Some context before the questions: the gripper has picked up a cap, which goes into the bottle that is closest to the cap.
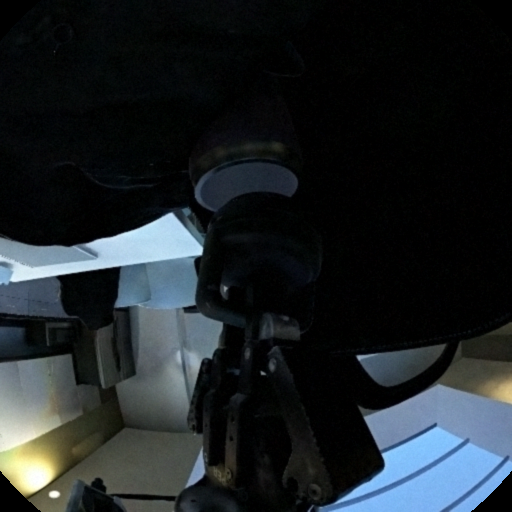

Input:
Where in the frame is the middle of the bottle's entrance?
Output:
(249, 191)

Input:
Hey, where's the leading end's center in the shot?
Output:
(265, 229)

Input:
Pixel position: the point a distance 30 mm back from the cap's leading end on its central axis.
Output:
(261, 266)

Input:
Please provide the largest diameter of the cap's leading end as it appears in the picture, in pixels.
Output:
99 px

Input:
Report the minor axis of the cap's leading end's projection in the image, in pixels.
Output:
65 px

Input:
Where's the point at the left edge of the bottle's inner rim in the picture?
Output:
(201, 199)

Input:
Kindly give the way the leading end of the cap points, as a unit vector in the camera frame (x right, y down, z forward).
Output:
[0.10, -0.83, 0.55]

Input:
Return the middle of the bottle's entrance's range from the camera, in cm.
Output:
16.7 cm

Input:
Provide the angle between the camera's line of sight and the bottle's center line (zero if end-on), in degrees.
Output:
60.3°

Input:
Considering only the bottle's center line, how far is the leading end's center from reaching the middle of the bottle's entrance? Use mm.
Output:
27.6 mm

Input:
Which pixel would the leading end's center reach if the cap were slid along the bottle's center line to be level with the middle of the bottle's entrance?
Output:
(260, 195)

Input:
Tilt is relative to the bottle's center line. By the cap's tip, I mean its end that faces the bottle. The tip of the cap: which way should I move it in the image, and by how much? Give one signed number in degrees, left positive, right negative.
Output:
11.4°

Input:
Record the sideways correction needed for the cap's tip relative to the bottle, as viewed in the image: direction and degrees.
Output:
Left, 11.4°

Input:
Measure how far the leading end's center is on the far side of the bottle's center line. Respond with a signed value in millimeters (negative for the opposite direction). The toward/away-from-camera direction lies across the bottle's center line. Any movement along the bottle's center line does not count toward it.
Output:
7.5

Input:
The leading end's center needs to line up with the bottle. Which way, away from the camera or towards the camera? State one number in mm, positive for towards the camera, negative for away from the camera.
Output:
7.5

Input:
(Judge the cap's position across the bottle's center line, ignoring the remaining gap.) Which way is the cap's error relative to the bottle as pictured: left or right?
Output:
Right

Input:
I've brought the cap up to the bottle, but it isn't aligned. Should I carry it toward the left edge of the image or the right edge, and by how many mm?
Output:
The left edge, 7.4 mm

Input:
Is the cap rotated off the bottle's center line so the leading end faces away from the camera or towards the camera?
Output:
away

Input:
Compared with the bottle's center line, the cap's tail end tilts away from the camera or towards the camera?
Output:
towards
